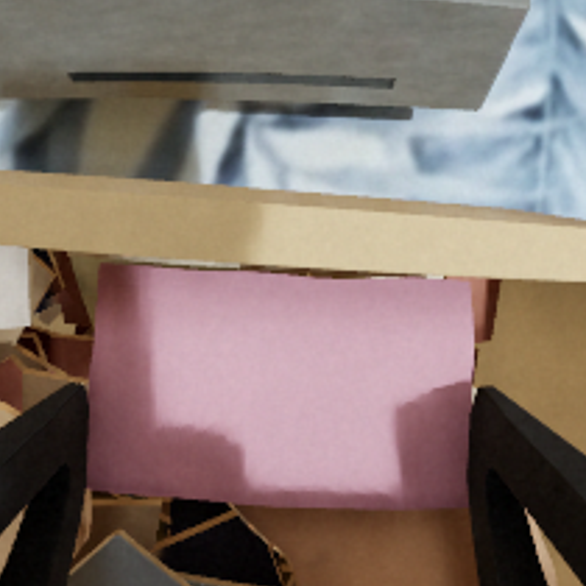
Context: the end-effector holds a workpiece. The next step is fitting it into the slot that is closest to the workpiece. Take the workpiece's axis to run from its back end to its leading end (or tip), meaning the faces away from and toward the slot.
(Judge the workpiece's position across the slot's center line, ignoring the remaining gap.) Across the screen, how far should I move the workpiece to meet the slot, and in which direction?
14.1 mm to the left

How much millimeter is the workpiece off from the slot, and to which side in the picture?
14.1 mm to the right

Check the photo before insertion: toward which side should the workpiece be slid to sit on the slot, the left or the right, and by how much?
The left, 14.1 mm

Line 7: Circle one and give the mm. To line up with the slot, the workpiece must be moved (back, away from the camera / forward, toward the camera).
Back, away from the camera, 2.6 mm

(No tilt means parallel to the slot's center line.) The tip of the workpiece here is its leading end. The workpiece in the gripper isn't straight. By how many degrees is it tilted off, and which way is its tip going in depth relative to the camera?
9°, tip toward the camera

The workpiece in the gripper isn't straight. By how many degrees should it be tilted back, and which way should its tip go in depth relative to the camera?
9°, tip away from the camera
